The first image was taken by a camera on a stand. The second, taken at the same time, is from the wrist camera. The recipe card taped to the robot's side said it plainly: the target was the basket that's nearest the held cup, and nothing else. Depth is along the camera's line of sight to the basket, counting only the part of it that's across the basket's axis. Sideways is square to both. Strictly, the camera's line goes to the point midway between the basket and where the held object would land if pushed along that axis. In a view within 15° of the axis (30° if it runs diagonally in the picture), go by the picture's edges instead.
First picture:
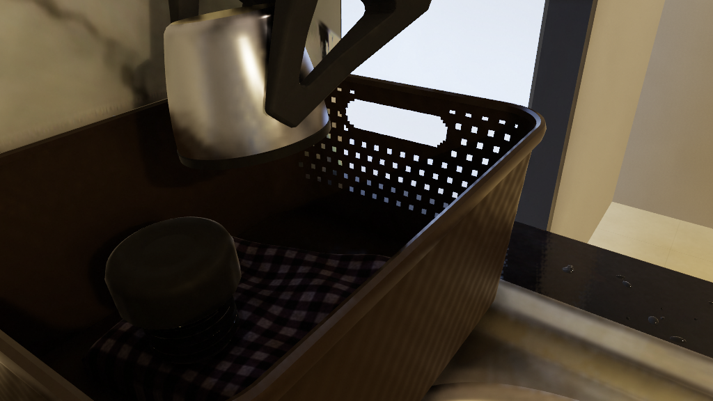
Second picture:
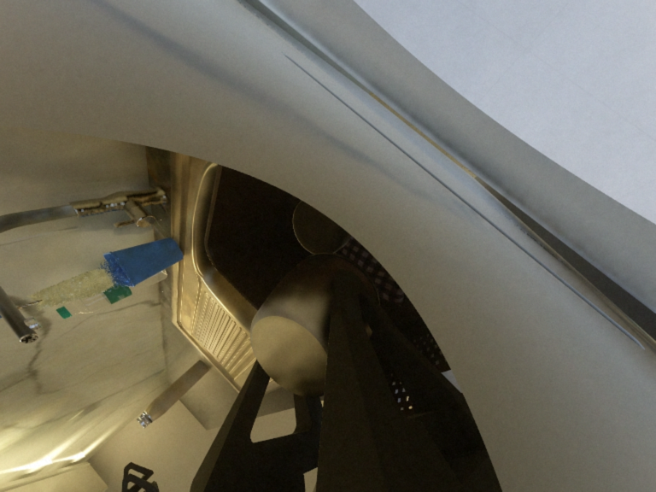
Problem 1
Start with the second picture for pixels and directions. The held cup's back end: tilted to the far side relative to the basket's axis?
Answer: no
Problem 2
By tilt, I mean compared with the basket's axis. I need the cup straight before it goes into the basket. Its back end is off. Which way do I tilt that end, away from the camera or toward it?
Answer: Away from the camera.
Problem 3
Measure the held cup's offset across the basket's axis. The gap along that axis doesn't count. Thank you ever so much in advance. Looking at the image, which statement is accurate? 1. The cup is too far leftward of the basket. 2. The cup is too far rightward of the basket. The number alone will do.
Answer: 2
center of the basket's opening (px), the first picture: (255, 156)
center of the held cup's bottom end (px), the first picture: (256, 140)
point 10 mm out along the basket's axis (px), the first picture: (253, 134)
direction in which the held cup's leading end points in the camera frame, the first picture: [0.15, 0.90, 0.41]
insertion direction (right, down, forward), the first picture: [0.00, 0.87, 0.49]
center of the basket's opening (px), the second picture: (331, 290)
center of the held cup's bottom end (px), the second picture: (331, 297)
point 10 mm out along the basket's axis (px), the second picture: (325, 299)
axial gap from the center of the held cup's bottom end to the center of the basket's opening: 6.0 mm
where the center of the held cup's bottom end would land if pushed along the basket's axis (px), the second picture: (335, 292)
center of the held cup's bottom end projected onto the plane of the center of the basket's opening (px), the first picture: (257, 153)
